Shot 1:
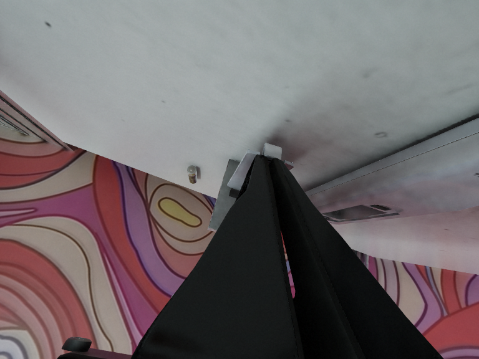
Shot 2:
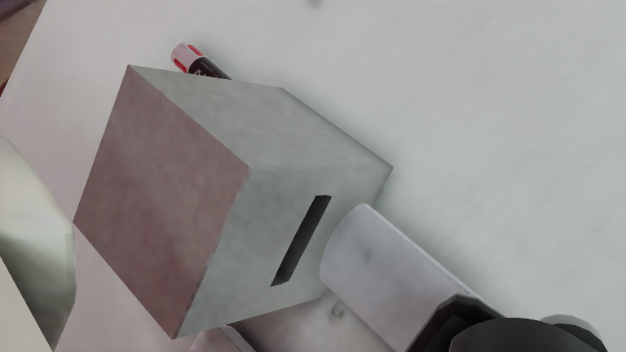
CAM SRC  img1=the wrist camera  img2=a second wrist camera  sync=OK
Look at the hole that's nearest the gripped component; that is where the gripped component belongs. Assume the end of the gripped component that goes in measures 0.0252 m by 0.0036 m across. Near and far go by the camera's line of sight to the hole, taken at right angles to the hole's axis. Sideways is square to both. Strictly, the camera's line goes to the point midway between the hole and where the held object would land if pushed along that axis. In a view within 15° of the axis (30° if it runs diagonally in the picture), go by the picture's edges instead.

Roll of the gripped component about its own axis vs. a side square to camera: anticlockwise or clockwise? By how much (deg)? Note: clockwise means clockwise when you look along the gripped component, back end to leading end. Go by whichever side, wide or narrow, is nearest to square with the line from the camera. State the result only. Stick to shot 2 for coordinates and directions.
29° anticlockwise

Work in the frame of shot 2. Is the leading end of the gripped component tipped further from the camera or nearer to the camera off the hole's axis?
Nearer

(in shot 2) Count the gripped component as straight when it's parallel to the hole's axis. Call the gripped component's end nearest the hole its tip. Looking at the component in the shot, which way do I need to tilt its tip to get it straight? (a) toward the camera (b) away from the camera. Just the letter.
b

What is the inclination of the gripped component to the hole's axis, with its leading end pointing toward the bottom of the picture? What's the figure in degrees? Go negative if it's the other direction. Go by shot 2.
-1

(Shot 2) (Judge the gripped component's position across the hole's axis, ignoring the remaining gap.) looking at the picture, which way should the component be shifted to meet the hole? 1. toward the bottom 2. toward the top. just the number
1

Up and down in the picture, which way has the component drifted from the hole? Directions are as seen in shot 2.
Up
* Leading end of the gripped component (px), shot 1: (241, 189)
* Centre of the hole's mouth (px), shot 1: (246, 196)
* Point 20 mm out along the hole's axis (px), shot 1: (252, 191)
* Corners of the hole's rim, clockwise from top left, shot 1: (231, 187), (264, 197), (262, 206), (228, 196)
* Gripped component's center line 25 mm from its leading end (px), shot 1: (250, 180)
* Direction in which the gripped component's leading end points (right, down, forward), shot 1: [-0.23, 0.31, 0.92]
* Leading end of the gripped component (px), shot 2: (333, 234)
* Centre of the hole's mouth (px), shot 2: (300, 241)
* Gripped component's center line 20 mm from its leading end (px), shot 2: (390, 283)
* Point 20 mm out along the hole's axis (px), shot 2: (354, 288)
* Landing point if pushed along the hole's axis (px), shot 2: (317, 220)
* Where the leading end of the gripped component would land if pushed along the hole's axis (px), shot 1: (240, 191)

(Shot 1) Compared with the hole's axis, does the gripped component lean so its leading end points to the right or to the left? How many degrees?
3° left

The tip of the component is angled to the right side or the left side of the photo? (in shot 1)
It is angled to the left side.
